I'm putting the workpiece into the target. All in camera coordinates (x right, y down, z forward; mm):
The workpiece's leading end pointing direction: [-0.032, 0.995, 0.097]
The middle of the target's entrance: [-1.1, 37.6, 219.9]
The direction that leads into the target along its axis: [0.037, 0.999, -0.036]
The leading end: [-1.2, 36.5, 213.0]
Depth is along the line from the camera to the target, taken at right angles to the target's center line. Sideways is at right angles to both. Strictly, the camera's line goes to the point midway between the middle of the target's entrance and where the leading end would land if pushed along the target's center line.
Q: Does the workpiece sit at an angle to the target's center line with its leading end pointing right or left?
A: Left

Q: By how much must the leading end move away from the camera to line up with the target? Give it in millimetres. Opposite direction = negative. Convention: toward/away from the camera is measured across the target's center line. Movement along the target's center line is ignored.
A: 7.0

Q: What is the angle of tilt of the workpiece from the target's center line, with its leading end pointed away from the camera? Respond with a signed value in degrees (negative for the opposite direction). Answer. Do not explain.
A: 7.7
